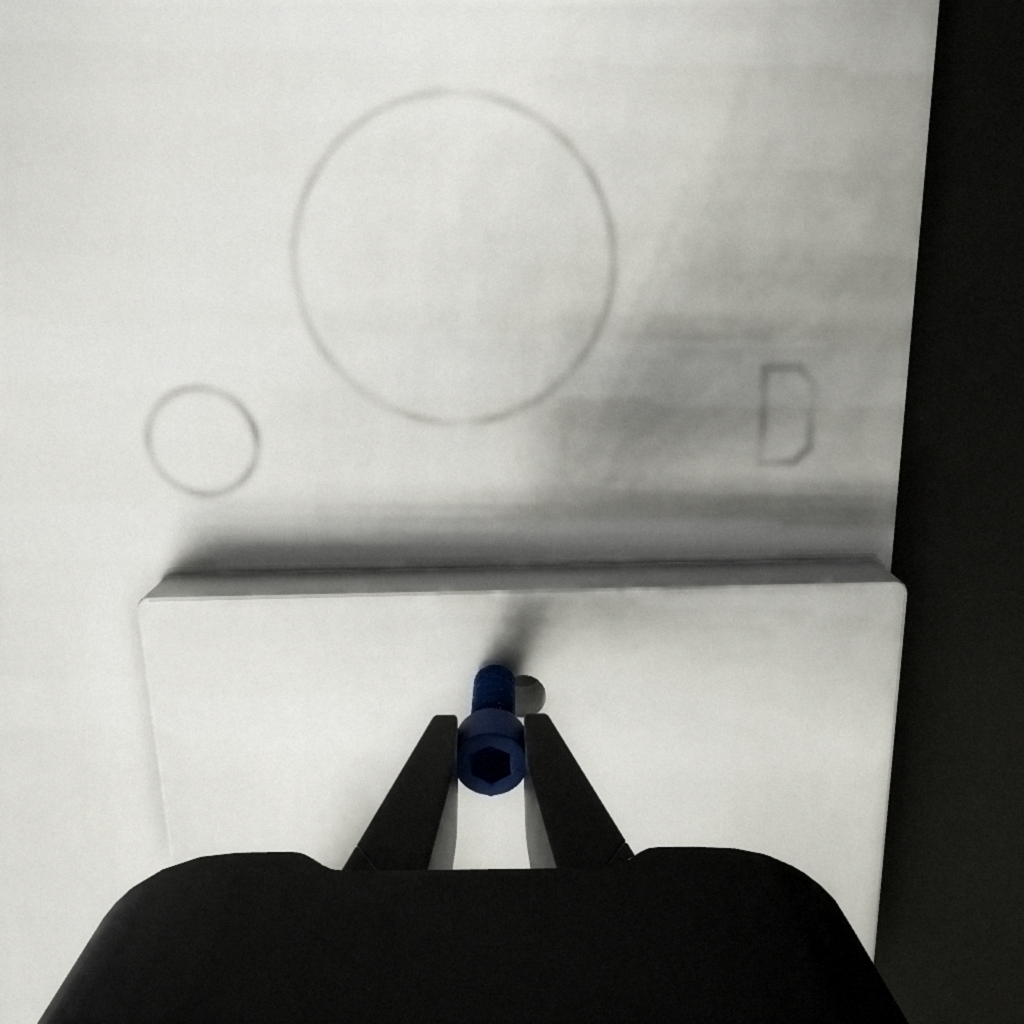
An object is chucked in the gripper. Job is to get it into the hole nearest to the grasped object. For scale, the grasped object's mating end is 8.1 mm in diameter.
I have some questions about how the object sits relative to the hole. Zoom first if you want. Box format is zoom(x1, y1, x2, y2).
zoom(400, 630, 560, 790)
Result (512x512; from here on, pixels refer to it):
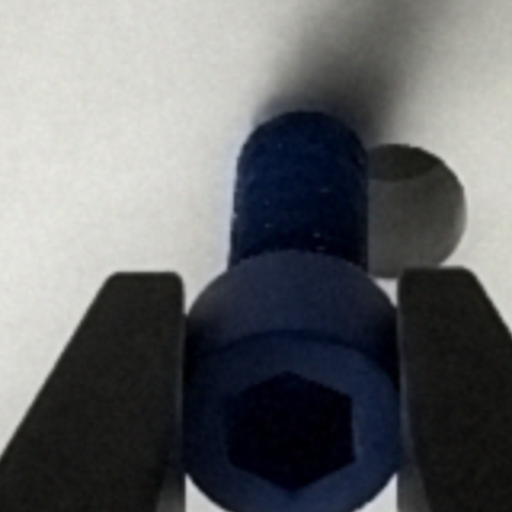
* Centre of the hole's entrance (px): (394, 213)
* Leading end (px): (302, 164)
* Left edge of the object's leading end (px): (236, 164)
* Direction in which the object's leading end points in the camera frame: [0.01, -0.33, 0.94]

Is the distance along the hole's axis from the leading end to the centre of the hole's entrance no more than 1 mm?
Yes
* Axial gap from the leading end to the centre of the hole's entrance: 0.6 mm
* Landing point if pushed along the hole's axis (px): (302, 160)
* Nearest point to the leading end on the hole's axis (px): (394, 217)

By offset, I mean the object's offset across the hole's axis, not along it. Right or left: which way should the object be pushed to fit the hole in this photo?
It should be pushed to the right.

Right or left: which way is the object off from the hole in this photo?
It's off to the left.

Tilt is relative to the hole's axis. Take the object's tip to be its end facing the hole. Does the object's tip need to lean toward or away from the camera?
It needs to lean away from the camera.

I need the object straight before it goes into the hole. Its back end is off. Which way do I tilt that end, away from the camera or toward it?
Toward the camera.

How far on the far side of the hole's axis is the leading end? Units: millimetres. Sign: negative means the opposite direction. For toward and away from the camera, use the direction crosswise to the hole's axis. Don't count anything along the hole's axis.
-3.5

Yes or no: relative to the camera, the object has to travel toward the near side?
No
